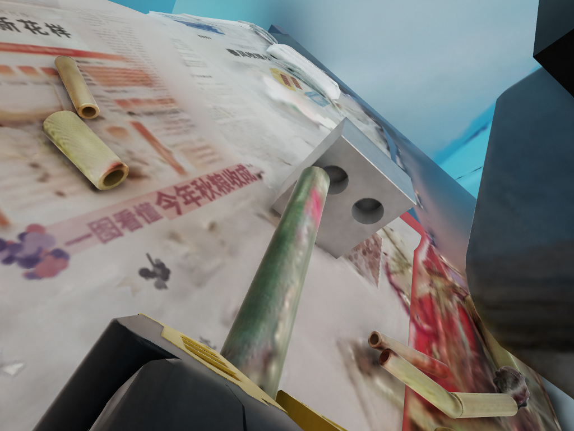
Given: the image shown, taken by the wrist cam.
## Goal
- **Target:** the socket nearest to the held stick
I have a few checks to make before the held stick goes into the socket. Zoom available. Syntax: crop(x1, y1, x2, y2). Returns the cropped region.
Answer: crop(240, 110, 390, 260)
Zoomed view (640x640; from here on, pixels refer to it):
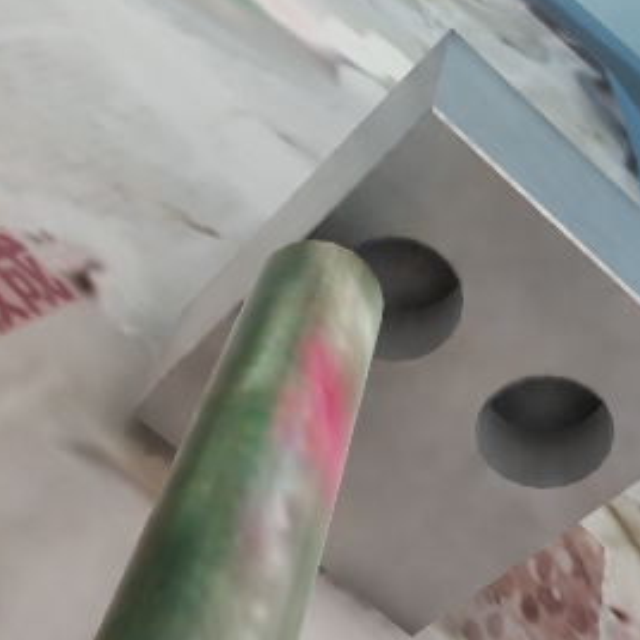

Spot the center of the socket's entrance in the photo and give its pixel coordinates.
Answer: (392, 300)

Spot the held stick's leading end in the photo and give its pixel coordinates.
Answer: (316, 300)

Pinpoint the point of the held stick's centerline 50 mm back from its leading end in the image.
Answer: (258, 470)

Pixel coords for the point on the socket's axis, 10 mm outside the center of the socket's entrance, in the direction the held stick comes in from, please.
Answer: (385, 328)

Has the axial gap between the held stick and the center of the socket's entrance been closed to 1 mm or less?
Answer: No

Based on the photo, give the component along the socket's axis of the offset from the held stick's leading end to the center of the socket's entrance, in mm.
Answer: 9.1 mm

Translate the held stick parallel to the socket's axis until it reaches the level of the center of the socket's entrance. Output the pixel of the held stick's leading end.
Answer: (325, 275)

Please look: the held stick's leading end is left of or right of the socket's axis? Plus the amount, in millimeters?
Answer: Left, 12.1 mm

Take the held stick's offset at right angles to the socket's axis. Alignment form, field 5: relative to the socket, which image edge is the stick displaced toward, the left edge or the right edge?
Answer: Left edge

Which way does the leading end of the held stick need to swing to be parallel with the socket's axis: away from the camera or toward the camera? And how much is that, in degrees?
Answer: Toward, 1°

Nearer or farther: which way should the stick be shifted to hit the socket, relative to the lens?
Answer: Farther

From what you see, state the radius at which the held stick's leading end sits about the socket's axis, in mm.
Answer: 12.1 mm
